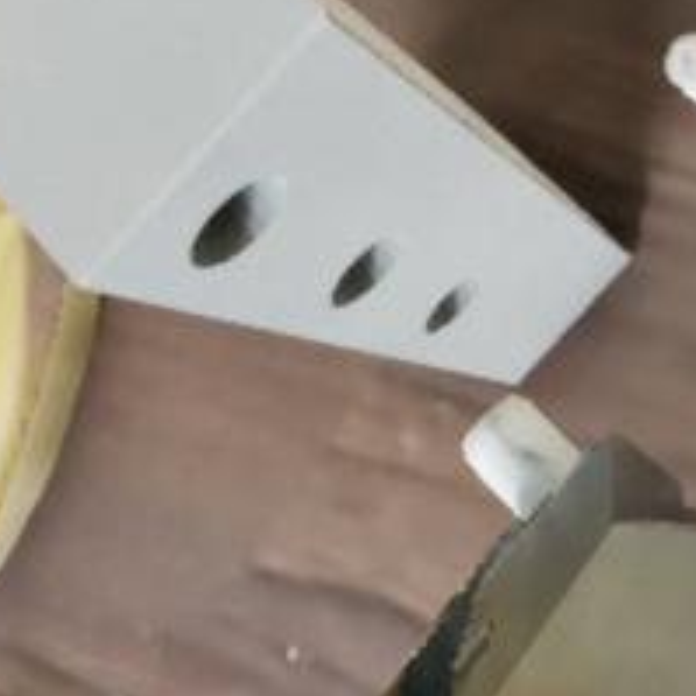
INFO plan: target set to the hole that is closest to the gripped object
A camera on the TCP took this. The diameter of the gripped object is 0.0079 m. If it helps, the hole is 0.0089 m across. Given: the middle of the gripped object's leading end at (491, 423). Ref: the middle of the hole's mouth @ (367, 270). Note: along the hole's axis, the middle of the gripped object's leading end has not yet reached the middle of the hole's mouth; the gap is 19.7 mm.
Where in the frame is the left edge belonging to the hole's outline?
(332, 306)
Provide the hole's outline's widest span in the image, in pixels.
100
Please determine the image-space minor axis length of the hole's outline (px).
32
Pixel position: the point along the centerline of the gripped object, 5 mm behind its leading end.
(534, 469)
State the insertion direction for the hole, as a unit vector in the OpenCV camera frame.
[-0.69, -0.63, 0.36]
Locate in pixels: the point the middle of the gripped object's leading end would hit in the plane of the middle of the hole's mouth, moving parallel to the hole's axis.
(328, 257)
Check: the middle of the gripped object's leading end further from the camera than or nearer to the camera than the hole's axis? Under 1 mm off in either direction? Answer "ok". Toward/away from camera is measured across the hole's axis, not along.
nearer
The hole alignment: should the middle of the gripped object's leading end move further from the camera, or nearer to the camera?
further
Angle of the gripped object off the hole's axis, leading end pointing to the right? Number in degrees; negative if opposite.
1.1
